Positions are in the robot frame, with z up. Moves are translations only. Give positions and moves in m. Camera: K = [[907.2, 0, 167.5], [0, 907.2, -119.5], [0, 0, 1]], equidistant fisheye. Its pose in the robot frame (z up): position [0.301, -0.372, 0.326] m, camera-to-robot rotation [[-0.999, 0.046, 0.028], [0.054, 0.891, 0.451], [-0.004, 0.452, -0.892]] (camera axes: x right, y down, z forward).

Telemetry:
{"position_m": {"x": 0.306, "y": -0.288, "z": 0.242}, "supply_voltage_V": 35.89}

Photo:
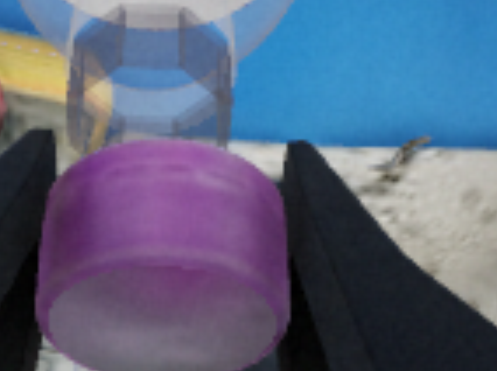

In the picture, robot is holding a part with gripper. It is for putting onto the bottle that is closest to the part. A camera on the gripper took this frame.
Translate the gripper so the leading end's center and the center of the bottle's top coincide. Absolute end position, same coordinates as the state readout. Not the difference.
{"x": 0.308, "y": -0.288, "z": 0.224}

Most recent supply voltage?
35.89 V
